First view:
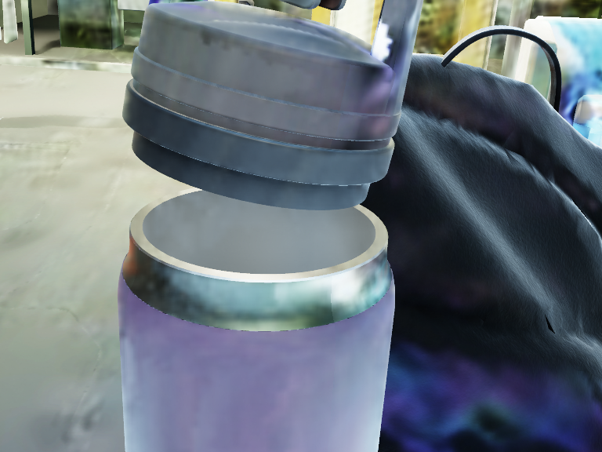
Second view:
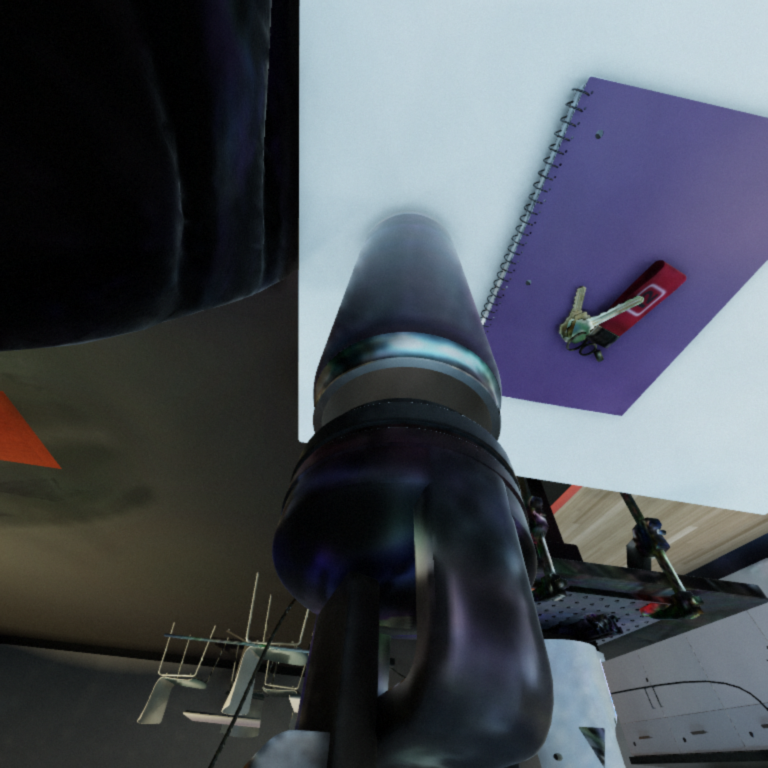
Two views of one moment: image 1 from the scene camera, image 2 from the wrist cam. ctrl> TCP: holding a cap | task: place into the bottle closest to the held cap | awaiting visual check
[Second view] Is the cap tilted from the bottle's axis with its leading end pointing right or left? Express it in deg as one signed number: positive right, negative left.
0
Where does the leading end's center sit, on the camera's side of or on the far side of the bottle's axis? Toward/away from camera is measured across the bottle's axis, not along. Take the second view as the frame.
far side
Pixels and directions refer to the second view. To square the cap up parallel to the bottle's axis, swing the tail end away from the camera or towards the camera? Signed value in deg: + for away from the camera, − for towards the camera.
10
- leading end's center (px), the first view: (252, 165)
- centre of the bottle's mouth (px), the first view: (260, 223)
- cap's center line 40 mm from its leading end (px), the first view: (281, 27)
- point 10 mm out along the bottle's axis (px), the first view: (261, 192)
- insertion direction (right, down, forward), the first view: [-0.05, 0.93, 0.37]
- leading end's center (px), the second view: (403, 475)
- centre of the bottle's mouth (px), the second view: (405, 433)
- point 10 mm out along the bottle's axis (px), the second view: (404, 453)
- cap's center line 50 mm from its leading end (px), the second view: (399, 625)
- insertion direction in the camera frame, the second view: [0.06, -0.64, 0.77]
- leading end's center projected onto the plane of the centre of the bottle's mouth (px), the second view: (403, 438)
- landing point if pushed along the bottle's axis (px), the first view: (250, 223)
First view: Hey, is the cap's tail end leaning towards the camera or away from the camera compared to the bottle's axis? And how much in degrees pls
away, 2°
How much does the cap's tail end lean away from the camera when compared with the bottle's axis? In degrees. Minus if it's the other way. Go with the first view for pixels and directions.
2
